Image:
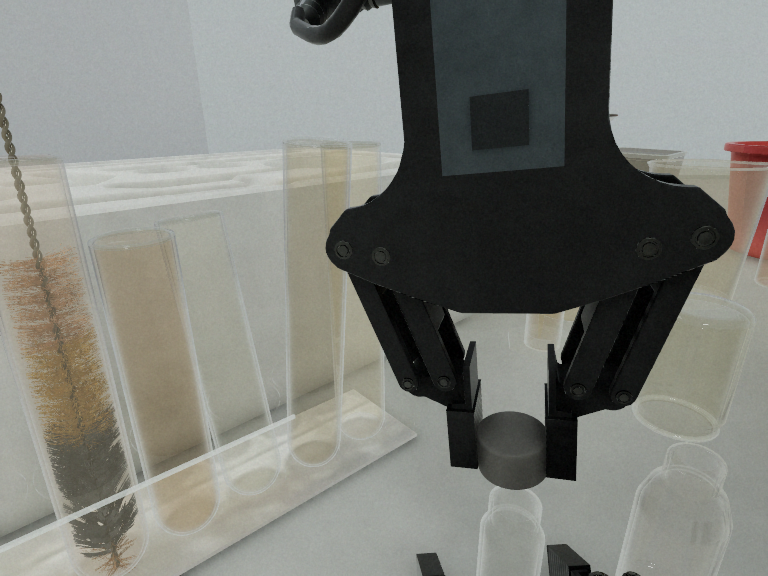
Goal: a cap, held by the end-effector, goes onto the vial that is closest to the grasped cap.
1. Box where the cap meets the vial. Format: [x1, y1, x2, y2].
[430, 390, 590, 550]
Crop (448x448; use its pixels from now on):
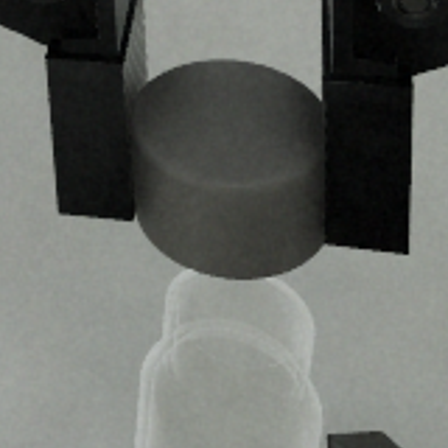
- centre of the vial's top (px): (239, 304)
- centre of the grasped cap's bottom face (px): (231, 209)
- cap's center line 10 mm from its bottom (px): (229, 133)
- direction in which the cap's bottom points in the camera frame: [0.12, 0.92, 0.36]
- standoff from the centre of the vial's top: 16 mm
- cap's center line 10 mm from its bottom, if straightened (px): (239, 132)
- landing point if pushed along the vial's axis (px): (219, 323)
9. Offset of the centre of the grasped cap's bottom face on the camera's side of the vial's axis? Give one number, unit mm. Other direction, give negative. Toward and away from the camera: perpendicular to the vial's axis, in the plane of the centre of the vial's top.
3
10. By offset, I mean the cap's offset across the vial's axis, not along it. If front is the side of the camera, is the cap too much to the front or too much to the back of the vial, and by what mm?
Too much to the front, 3 mm.
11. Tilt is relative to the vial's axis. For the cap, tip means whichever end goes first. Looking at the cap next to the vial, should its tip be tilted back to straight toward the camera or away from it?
Its tip should be tilted back toward the camera.
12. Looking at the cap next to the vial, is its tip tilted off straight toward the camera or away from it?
Its tip is tilted off away from the camera.
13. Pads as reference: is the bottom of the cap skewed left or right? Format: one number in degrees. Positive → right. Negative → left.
0
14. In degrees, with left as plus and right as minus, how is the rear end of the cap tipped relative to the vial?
+5°
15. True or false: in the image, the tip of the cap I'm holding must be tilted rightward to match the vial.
False
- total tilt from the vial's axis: 6°
